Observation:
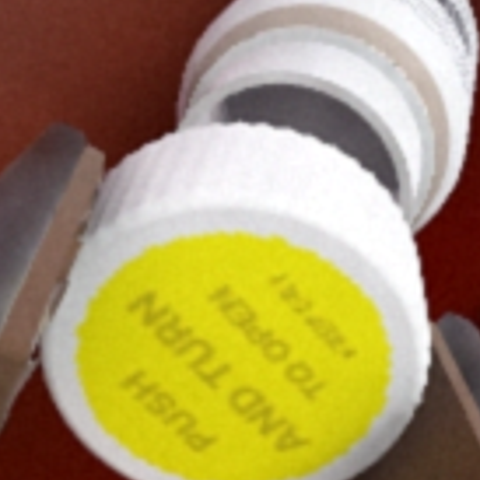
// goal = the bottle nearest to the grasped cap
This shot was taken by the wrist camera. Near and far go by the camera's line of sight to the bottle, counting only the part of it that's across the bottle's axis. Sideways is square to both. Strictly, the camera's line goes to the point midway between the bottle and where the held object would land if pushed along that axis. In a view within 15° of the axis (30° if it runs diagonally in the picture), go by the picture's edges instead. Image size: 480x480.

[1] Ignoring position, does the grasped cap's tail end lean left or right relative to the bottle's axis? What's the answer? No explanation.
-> Right

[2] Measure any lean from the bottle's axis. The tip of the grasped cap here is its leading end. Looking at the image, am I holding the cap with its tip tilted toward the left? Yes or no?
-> Yes
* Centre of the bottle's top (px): [287, 192]
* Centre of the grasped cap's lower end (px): [244, 284]
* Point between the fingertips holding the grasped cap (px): [218, 333]
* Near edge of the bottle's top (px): [341, 84]
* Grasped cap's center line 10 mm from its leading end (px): [237, 338]
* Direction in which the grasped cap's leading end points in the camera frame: [-0.01, -0.51, 0.86]
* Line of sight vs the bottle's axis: 26 degrees
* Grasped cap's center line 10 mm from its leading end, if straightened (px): [220, 332]
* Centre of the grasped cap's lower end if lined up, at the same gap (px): [247, 270]
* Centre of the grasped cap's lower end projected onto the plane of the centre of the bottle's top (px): [283, 205]
